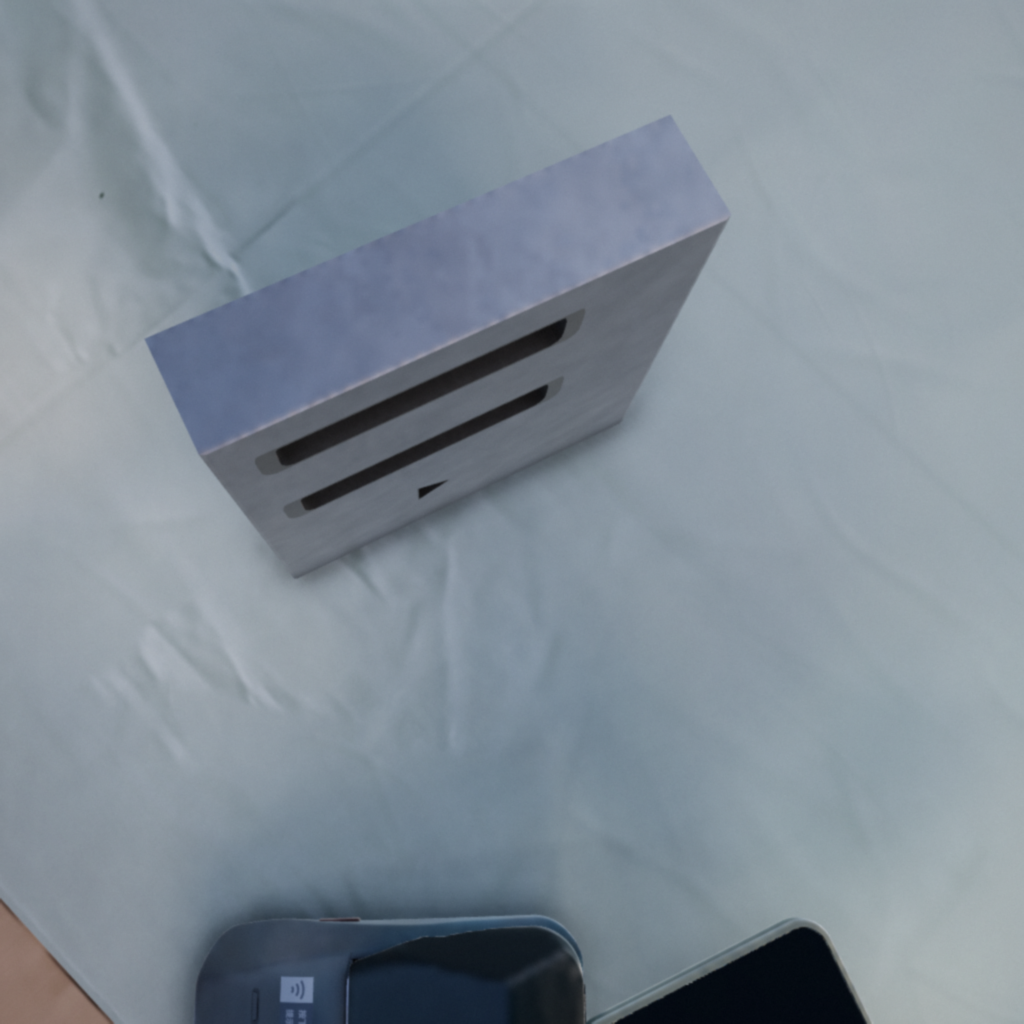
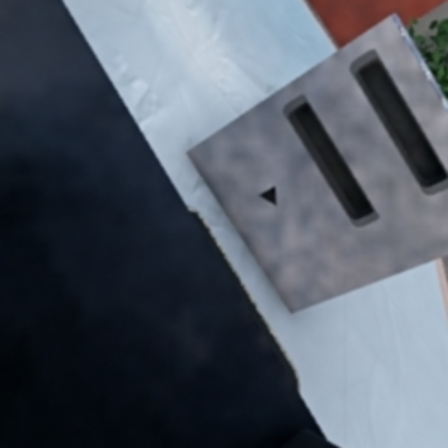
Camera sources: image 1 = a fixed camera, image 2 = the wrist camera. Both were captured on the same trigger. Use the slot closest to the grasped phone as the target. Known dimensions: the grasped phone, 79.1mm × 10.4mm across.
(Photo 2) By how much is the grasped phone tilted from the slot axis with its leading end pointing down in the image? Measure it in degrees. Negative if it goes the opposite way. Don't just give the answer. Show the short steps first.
Leading end at (240, 296)
10 mm back along its center line: (230, 309)
If it were straight, that would be at (230, 310)
The difference has a component of 1.6 px up in the image
At about 2.43 px/mm, that's 1.6 / 2.43 = 0.7 mm
Its rear end leans asin(0.7 / 10) = 4° that way, so its leading end points down in the image
Answer: +4
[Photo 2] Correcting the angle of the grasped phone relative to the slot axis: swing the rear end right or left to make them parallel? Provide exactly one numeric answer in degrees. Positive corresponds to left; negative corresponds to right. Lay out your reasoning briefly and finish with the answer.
Leading end at (240, 296)
10 mm back along its center line: (230, 309)
If it were straight, that would be at (230, 310)
The difference has a component of 0.2 px left
At about 2.79 px/mm, that's 0.2 / 2.79 = 0.1 mm
Its rear end leans asin(0.1 / 10) = 1° that way, so its leading end points right
Answer: -1
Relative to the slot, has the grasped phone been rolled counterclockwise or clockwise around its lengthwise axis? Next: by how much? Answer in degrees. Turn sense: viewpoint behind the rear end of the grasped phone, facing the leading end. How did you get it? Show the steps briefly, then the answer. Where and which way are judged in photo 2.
Across its leading end, its midline runs from (189, 213) to (290, 377)
Matched to the slot, that would run from (189, 213) to (290, 377)
So it's rolled about 0°
Answer: 0 degrees
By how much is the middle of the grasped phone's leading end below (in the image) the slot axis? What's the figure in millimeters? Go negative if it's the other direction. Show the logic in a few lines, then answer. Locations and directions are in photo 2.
Leading end at (240, 296), slot at (330, 163)
Gap along the axis ≈ 170.6 mm
Pushed straight in, it lands at (327, 162)
Its miss has a component of 0.5 px up in the image
Scale that way ≈ 1.47 px/mm
Offset = 0.5 / 1.47 = 0.3 mm
Answer: -0.3
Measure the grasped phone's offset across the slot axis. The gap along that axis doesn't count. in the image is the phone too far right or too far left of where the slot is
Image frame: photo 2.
too far left
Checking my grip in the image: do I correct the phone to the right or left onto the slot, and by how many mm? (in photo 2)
Right, 1.6 mm
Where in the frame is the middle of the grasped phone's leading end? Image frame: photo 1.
(691, 968)
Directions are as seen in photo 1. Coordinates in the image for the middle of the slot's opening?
(427, 448)
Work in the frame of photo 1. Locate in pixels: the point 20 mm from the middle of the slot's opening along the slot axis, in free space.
(456, 503)
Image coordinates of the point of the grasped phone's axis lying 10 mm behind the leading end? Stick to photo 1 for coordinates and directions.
(707, 1003)
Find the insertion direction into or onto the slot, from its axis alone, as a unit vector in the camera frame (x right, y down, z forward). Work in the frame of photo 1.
[-0.46, -0.87, 0.18]
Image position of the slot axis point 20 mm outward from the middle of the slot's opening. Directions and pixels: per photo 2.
(324, 172)
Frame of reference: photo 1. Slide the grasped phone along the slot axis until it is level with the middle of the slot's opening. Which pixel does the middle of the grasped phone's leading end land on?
(423, 450)
